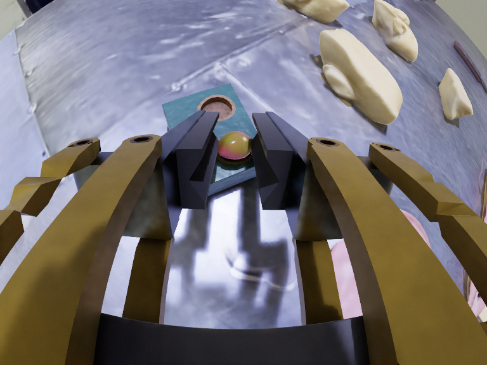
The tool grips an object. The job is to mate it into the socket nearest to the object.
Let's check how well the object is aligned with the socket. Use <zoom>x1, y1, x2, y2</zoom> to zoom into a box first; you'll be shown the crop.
<zoom>180, 100, 280, 200</zoom>
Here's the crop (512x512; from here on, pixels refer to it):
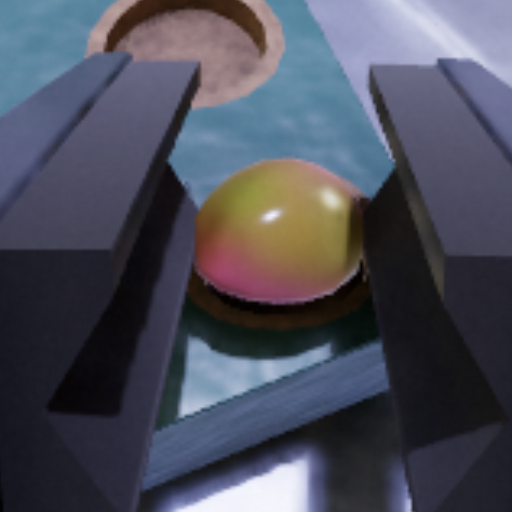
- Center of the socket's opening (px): (285, 249)
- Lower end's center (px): (273, 245)
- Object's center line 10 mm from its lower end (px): (297, 202)
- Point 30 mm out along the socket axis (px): (321, 128)
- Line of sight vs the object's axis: 31 degrees
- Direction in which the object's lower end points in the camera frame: [-0.30, 0.32, 0.90]
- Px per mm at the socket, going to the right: 8.1
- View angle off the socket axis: 25 degrees
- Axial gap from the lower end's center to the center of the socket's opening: 0.0110 m
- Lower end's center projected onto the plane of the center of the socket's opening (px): (263, 282)
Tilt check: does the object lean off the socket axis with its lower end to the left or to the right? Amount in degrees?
8 degrees left
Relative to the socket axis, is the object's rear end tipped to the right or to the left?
Right
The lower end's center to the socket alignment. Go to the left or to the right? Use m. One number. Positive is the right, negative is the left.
+0.0016
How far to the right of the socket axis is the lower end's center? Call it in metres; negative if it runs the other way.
-0.0016
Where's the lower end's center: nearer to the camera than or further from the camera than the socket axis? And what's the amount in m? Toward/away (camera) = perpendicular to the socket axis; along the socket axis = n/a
0.0050 m nearer
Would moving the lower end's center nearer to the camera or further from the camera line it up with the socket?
Further
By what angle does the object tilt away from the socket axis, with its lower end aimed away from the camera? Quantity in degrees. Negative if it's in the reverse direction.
-6
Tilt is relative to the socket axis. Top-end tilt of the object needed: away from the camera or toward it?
The top end needs tilting 6° toward the camera.
